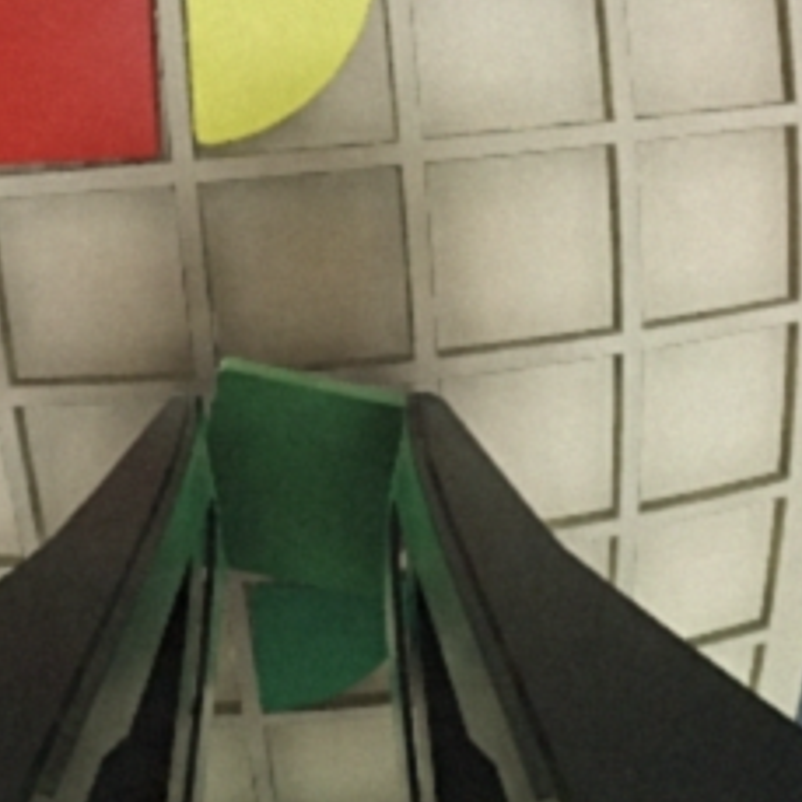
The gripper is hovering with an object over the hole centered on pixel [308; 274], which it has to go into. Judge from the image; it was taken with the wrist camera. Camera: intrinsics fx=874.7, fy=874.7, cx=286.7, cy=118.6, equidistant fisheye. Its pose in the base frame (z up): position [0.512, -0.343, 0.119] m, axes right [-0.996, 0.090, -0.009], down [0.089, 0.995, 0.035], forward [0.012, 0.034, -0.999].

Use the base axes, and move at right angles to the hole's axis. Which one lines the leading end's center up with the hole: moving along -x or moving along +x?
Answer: -x
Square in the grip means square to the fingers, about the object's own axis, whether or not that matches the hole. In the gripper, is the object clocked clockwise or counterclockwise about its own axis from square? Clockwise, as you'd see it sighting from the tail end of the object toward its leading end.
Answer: Clockwise
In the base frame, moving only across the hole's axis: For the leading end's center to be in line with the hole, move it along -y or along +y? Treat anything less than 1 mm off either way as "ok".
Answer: -y
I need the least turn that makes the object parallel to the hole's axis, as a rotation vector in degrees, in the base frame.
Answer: [-1, 0, 0]
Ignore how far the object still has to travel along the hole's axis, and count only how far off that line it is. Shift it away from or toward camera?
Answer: Toward
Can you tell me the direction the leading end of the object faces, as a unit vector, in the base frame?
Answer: [-0.01, 0.01, -1.00]
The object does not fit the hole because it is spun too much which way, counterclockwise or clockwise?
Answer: clockwise
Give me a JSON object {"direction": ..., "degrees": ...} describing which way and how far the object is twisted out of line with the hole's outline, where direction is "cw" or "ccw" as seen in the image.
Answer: {"direction": "cw", "degrees": 18}
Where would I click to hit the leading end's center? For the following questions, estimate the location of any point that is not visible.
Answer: (305, 473)
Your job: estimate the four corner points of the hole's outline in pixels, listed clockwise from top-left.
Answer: (197, 183), (400, 165), (414, 360), (218, 377)
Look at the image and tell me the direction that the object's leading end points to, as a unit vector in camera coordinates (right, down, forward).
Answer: [0.02, -0.02, 1.00]
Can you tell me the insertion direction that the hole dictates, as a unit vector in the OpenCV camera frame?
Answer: [0.01, -0.04, 1.00]
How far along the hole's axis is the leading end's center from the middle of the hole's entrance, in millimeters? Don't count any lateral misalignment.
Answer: Can't tell exactly from nearly end-on: roughly 8 to 20 mm. A look from the side would settle it.
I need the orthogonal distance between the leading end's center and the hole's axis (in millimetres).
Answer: 21.1
